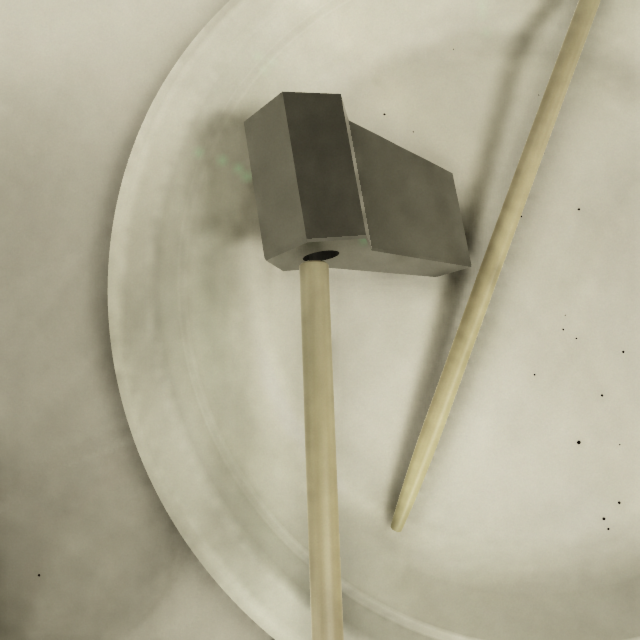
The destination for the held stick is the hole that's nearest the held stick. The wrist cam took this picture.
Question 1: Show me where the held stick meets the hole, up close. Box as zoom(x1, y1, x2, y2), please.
zoom(230, 200, 400, 370)
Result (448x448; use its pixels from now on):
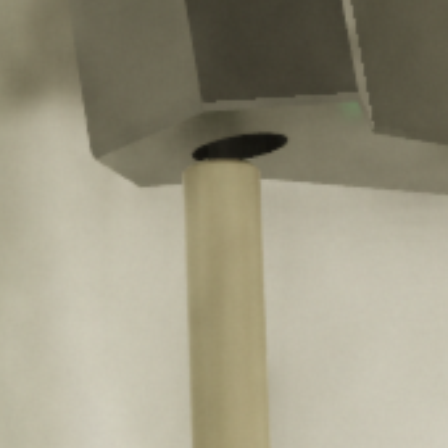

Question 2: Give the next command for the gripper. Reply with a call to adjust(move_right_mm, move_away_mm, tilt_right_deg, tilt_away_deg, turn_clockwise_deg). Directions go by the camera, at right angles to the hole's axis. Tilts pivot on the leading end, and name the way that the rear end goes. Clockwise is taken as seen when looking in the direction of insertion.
adjust(1.6, 5.0, 7, 0, 0)
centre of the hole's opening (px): (240, 148)
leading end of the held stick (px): (221, 166)
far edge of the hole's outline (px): (241, 159)
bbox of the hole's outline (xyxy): [191, 132, 288, 162]
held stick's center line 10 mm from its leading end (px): (225, 305)
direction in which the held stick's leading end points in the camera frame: [-0.04, -0.99, 0.11]
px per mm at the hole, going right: 13.3
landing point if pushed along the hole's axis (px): (215, 134)
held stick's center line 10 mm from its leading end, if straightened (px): (243, 304)
